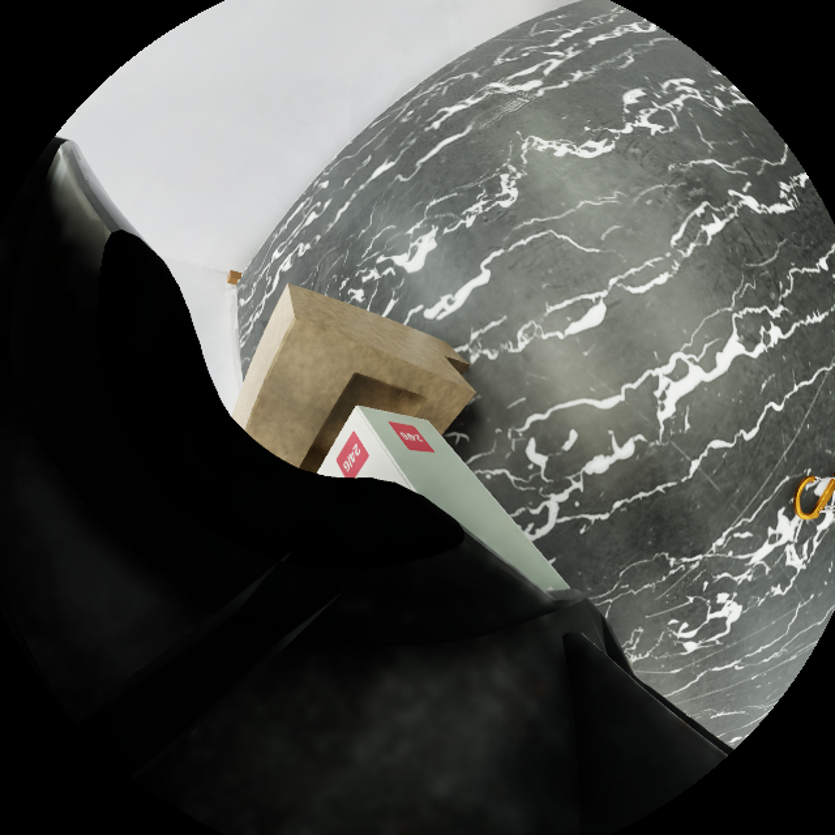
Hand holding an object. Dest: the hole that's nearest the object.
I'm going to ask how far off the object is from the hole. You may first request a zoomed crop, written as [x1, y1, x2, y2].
[200, 330, 500, 630]
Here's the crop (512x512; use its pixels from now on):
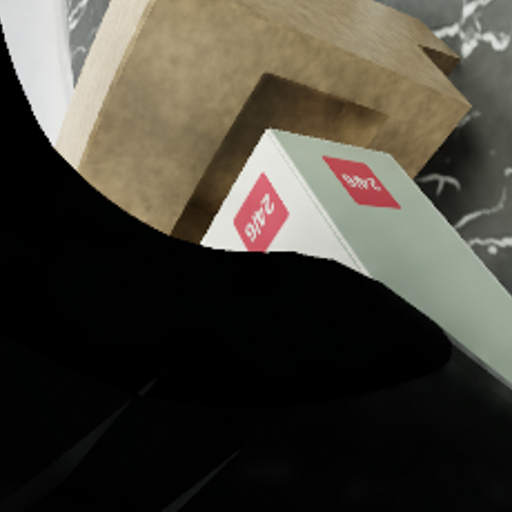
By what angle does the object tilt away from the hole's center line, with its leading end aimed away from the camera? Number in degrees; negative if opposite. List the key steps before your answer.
If it were straight, the object would be seen about 53° from end-on
It's seen about 55° from end-on
Its tail end leans 55 - 53 = 2° farther from the camera, so its leading end points closer to the camera
=> -2
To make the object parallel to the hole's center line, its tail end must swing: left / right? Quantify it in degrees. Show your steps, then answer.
Leading end at (273, 233)
10 mm back along its center line: (293, 267)
If it were straight, that would be at (287, 269)
The difference has a component of 6.2 px right
At about 4.74 px/mm, that's 6.2 / 4.74 = 1.3 mm
Its tail end leans asin(1.3 / 10) = 7° that way, so its leading end points left
=> 7° left
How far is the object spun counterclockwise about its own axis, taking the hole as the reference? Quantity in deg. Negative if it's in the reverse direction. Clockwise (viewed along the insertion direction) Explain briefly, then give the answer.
Across its leading end, its midline runs from (225, 307) to (334, 140)
Matched to the hole, that would run from (226, 307) to (333, 140)
So it's rolled about 1° clockwise
=> -1
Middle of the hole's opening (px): (272, 182)
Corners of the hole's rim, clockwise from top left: (264, 70), (390, 115), (280, 260), (163, 245)
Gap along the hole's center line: 13.9 mm
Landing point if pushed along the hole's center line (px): (256, 189)
